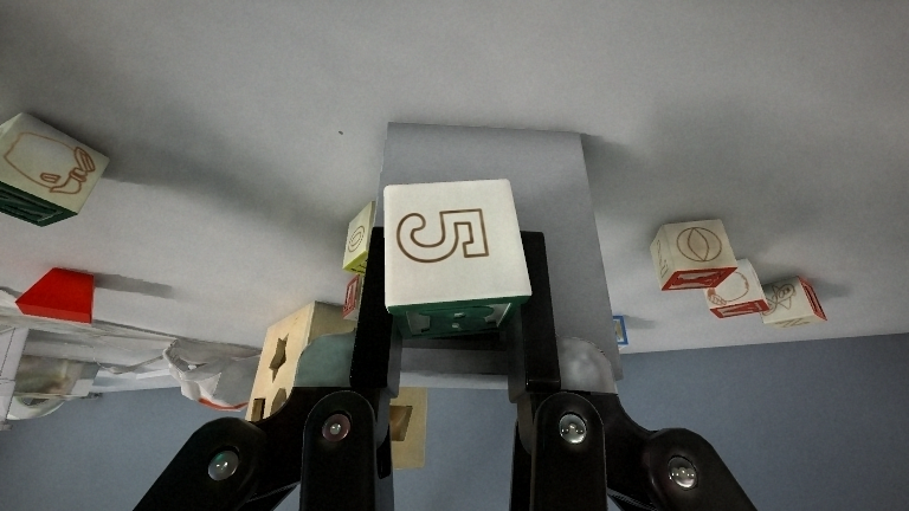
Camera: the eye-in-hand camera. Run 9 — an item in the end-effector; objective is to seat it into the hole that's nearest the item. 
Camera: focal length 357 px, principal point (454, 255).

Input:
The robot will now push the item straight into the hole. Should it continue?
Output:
No. Roll the item 6.6° clockwise, as seen from its rear end. Move the item 1.9 mm right and 1.0 mm farther from the camera. Then slide it straight in.
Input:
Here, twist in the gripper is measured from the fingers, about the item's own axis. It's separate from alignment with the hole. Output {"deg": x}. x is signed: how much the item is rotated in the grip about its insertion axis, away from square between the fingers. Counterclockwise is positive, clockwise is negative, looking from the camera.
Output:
{"deg": 6.7}
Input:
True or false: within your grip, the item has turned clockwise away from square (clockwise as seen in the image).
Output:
False
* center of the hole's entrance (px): (455, 289)
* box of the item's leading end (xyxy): [396, 237, 508, 341]
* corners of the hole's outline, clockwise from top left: (408, 243), (503, 247), (507, 341), (400, 337)
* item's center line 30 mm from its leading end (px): (452, 236)
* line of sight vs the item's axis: 21.1°
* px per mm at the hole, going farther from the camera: 3.0
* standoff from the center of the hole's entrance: 5.3 mm
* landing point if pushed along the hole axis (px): (449, 291)
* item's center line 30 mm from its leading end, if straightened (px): (454, 235)
